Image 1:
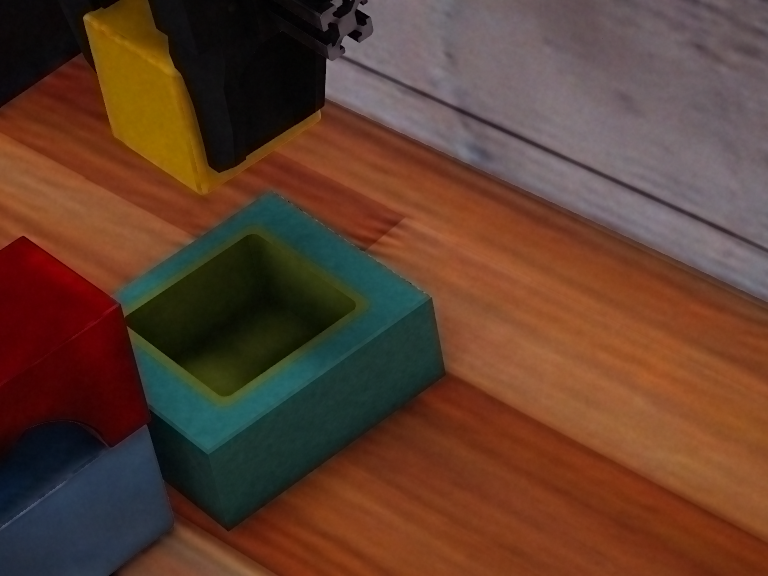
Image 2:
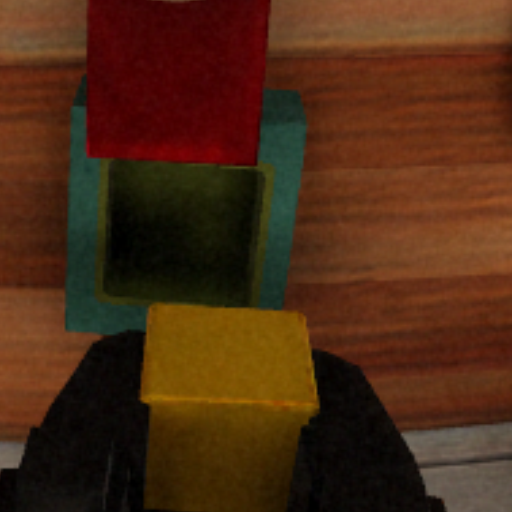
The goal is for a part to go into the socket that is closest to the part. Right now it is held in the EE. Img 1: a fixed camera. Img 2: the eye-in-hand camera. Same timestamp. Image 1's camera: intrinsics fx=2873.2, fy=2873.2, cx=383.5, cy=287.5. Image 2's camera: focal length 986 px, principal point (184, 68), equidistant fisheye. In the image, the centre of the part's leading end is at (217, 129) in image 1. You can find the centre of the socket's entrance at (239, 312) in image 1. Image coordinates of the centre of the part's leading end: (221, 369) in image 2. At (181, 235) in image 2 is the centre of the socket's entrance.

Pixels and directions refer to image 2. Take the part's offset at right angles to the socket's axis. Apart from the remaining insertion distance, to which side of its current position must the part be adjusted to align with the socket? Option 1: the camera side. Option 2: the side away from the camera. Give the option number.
1
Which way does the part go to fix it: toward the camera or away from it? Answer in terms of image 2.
Toward the camera, 11 mm.
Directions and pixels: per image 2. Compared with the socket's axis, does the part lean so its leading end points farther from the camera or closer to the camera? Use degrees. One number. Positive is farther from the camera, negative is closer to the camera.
-1
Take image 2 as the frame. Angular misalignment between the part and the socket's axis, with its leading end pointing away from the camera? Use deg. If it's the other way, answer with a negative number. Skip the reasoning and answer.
-1
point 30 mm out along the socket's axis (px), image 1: (210, 195)
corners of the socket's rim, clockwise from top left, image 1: (119, 320), (253, 231), (360, 305), (224, 399)
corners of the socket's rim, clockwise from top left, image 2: (109, 158), (266, 170), (249, 307), (102, 295)
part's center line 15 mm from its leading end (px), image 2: (222, 418)
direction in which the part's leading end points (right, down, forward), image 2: [0.02, -0.32, 0.95]
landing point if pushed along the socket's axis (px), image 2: (219, 278)
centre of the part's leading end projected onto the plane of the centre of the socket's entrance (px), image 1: (249, 265)
